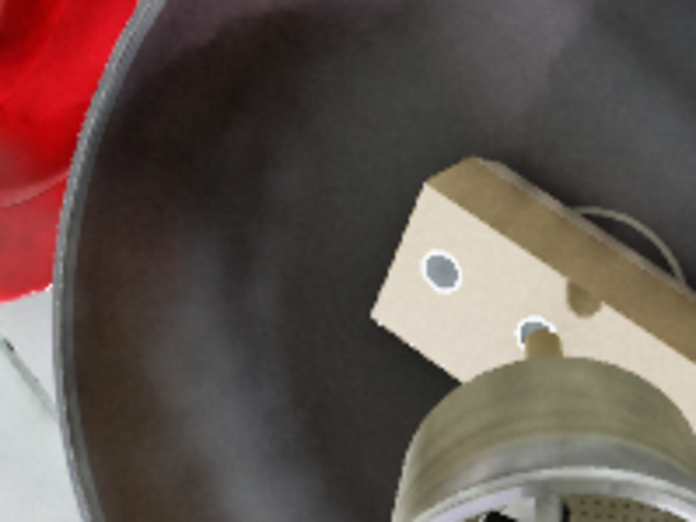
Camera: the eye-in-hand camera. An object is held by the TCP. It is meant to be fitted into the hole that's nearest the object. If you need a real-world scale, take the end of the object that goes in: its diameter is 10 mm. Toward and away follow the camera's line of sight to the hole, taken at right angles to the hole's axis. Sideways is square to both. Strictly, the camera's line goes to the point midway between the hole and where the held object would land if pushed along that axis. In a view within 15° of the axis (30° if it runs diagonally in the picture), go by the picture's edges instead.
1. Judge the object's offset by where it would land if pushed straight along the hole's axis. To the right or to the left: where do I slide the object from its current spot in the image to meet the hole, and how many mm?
To the left, 2 mm
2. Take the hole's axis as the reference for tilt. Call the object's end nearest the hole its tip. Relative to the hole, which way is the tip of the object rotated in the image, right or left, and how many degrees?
Left, 20 degrees
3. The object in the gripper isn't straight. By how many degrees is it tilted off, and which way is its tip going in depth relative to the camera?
18°, tip away from the camera
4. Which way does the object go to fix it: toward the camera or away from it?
Away from the camera, 7 mm.
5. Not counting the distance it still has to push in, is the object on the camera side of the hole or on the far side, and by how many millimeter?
On the camera side, 7 mm.
